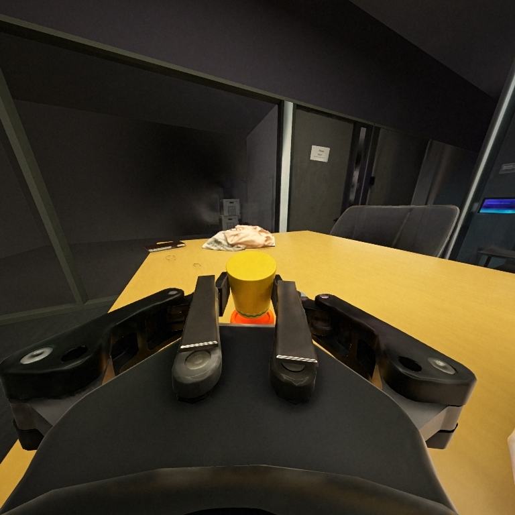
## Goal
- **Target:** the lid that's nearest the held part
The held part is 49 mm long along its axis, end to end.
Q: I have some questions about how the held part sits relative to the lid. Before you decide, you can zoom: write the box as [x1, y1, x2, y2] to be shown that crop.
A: [180, 240, 330, 390]
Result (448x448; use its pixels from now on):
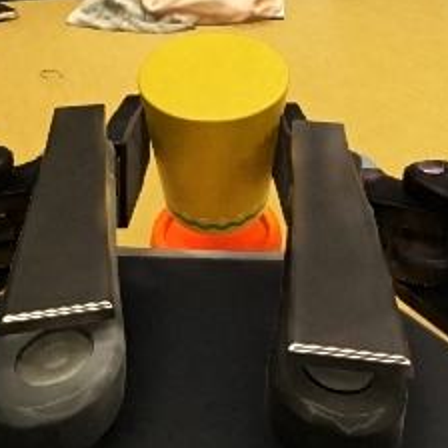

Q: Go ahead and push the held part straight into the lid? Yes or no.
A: No. Tilt the held part's top 14° away from the camera, pivoting on its leading end. Move the held part 13.2 mm away from the camera. Then guide it straight in.
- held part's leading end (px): [216, 192]
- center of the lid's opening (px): [216, 226]
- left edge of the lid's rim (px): [163, 228]
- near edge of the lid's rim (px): [216, 265]
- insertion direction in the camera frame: [0.00, 0.95, 0.31]
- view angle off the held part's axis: 41°
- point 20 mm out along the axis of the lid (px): [215, 180]
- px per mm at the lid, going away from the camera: 1.8
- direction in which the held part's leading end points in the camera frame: [0.00, 0.84, 0.54]
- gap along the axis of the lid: 24.0 mm
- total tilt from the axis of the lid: 14°
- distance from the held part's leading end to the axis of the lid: 13.2 mm
